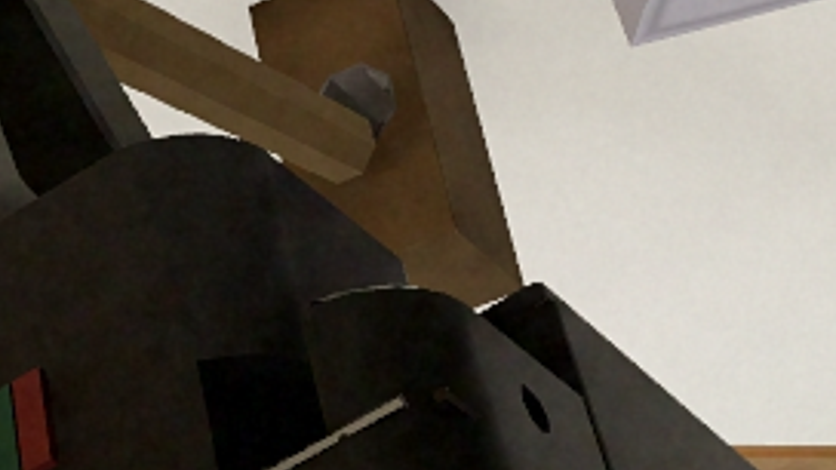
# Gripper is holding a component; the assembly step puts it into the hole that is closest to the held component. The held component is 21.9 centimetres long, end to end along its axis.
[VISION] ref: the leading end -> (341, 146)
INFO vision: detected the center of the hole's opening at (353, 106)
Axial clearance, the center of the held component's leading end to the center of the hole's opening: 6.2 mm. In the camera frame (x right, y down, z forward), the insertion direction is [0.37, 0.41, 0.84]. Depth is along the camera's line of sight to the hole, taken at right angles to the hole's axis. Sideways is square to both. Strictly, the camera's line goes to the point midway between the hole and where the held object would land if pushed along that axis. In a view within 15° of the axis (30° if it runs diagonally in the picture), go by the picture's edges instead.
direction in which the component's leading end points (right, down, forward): [0.42, 0.30, 0.86]
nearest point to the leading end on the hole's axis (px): (333, 88)
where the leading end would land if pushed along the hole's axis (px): (362, 163)
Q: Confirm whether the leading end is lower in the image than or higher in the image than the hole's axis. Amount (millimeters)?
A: lower, 4.6 mm
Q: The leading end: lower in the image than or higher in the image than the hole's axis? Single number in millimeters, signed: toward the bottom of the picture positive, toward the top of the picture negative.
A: 4.6
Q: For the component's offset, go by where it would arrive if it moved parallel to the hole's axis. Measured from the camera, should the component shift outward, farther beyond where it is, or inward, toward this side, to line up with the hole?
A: Outward
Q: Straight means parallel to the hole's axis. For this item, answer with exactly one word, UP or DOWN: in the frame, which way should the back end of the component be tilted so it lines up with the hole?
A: UP
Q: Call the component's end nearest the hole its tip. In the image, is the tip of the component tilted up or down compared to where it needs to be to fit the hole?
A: up
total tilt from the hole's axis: 7°
